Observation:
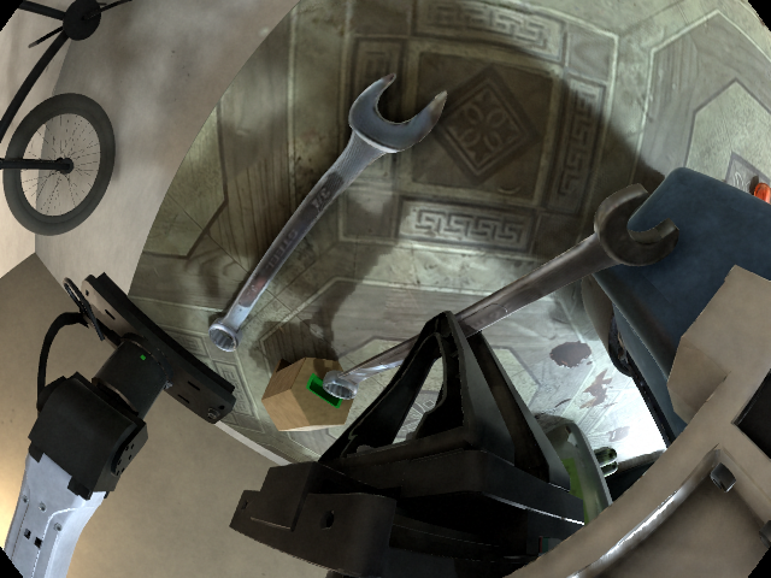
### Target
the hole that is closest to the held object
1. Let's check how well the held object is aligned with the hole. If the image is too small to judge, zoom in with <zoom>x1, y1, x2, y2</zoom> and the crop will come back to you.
<zoom>270, 270, 440, 440</zoom>
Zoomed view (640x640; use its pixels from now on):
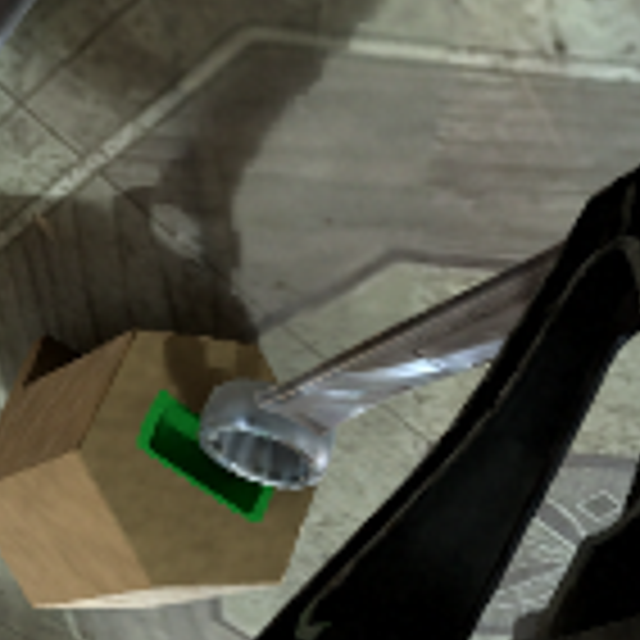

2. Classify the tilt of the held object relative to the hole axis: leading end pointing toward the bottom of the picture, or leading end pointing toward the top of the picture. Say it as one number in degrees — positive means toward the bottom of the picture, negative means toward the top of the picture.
+2

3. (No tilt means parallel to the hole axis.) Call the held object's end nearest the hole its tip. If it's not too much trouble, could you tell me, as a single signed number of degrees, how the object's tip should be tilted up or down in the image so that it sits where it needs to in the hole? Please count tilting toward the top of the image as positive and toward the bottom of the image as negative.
+2°

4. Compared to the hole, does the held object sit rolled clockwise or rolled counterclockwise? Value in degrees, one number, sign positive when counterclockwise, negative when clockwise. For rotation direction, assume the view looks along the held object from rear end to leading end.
+4

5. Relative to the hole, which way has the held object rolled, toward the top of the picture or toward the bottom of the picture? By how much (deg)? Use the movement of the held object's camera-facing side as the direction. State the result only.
down, 4°

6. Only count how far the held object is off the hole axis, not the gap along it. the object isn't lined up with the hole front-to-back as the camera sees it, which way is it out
back, away from the camera

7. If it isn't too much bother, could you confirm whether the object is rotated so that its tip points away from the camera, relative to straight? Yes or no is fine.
Yes
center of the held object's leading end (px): (233, 448)
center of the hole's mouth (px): (209, 459)
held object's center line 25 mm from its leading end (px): (308, 417)
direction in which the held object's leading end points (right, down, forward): [-0.63, 0.44, 0.64]
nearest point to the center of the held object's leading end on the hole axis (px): (219, 455)
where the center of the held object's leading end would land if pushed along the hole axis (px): (223, 451)
